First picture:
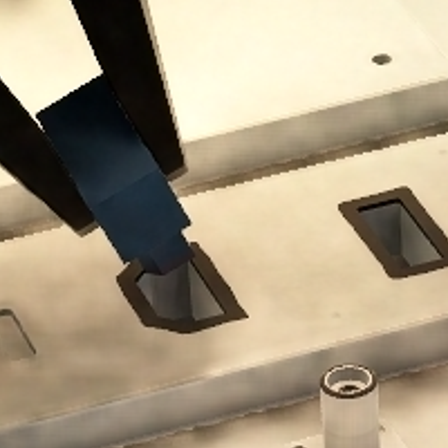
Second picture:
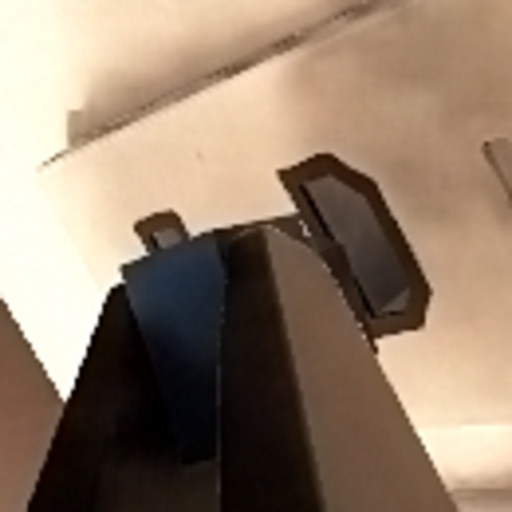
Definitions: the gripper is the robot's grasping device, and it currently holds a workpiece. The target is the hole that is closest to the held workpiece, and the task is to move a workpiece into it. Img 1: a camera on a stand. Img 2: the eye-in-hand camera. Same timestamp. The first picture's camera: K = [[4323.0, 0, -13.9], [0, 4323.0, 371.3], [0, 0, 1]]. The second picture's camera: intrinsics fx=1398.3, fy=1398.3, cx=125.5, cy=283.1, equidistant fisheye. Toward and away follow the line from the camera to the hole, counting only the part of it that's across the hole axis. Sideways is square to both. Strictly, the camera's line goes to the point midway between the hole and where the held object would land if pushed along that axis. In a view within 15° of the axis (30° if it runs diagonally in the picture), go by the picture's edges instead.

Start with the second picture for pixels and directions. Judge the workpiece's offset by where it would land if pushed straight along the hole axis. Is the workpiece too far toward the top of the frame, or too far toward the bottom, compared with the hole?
Too far toward the bottom

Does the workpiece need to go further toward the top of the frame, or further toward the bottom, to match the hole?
Further toward the top

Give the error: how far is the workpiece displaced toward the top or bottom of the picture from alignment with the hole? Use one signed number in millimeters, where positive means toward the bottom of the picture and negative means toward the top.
+3.5 mm

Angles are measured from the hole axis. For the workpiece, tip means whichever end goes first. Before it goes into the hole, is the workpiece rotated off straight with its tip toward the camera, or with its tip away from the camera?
It's rotated with its tip away from the camera.

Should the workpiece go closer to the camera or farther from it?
Farther

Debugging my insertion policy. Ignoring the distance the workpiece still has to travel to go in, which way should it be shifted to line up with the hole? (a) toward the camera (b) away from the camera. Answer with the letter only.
b

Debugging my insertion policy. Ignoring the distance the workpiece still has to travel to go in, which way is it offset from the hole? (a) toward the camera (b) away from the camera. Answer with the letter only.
a

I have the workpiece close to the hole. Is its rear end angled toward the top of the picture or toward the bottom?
Top
